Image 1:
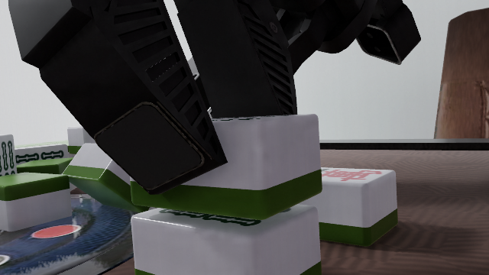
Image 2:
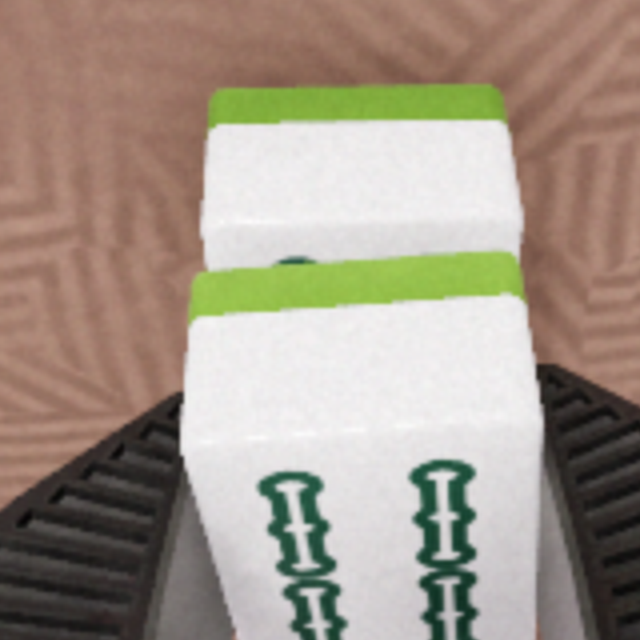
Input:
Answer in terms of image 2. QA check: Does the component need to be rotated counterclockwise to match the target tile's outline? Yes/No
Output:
No
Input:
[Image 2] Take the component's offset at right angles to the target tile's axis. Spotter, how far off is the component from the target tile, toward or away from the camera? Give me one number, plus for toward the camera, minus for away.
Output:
-2 mm
